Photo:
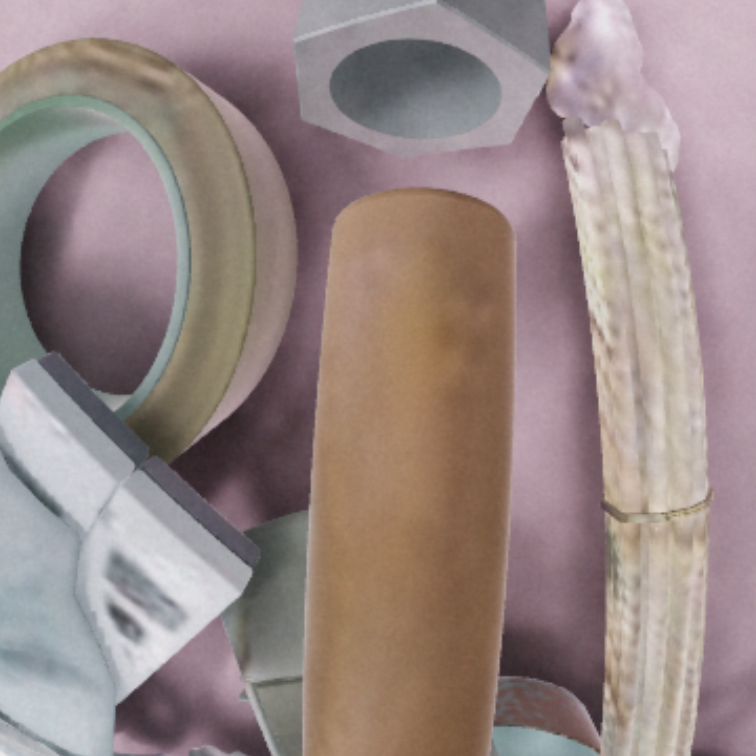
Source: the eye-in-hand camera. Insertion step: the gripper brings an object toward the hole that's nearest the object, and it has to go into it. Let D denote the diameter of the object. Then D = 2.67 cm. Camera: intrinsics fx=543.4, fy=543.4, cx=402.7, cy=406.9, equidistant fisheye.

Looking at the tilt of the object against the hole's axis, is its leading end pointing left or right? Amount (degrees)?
left, 1°
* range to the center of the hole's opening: 9.1 cm
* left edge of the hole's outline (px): (329, 91)
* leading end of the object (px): (424, 227)

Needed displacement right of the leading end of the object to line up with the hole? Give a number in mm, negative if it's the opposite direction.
-2.8

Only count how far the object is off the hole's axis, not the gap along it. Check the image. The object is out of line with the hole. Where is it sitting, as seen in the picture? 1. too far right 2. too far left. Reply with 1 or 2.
1
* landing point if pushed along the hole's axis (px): (432, 103)

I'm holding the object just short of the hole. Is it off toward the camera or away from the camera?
It's off away from the camera.
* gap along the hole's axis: 23.0 mm

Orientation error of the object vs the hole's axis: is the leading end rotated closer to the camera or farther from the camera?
farther

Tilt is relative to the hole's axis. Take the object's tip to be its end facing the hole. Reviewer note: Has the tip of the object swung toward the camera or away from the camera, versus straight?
The tip has swung 3° away from the camera.
